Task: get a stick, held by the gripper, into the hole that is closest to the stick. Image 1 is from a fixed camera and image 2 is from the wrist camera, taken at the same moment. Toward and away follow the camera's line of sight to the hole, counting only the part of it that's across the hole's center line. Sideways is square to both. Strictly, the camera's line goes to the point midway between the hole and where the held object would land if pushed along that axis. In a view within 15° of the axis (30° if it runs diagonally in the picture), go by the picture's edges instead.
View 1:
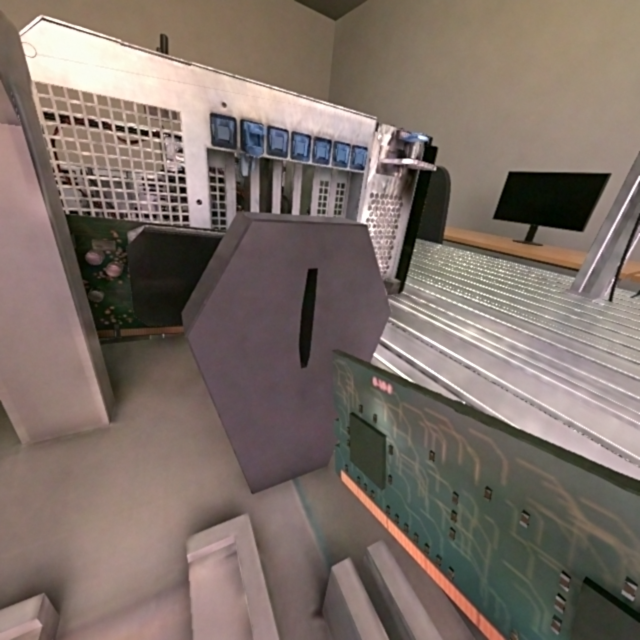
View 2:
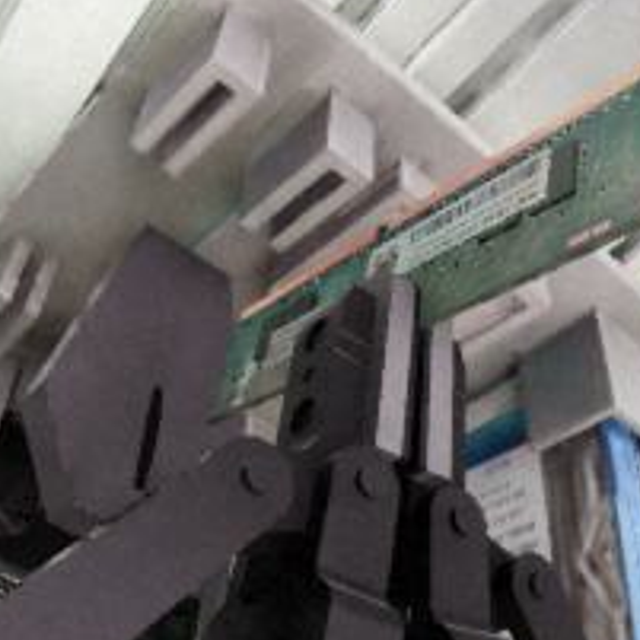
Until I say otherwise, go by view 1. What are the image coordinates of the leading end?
[336, 413]
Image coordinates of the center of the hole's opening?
[306, 322]
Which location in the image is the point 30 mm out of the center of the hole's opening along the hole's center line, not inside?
[366, 385]
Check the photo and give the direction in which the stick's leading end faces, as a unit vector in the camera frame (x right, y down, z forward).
[-0.53, -0.17, 0.83]
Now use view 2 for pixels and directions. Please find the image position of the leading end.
[224, 368]
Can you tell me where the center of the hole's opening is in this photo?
[150, 436]
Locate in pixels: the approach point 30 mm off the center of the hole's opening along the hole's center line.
[217, 389]
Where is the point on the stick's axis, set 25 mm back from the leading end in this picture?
[276, 340]
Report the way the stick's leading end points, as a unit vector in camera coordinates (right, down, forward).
[-0.61, 0.34, 0.71]
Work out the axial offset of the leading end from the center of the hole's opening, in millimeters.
25.9
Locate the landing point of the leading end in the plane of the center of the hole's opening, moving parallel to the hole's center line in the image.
[167, 410]
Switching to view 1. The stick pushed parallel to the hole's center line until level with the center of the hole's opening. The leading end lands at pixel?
[293, 354]
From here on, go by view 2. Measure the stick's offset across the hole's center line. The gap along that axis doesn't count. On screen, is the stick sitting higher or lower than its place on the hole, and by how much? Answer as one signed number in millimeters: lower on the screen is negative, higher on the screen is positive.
+3.1 mm
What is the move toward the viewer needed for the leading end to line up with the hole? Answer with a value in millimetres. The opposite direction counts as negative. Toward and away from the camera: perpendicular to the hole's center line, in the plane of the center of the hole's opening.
+10.4
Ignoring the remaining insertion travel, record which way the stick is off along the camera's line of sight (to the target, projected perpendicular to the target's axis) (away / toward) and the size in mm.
Away, 10.4 mm
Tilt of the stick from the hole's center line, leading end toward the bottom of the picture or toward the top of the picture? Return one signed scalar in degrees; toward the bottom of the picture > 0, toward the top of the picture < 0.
-4
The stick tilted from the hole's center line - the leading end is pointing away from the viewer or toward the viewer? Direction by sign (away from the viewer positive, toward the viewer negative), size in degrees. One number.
+15
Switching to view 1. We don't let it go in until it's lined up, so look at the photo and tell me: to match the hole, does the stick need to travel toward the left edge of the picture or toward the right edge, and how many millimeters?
Toward the right edge, 8.9 mm
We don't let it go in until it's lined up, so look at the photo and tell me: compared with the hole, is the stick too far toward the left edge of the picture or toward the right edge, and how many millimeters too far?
Toward the left edge, 8.9 mm
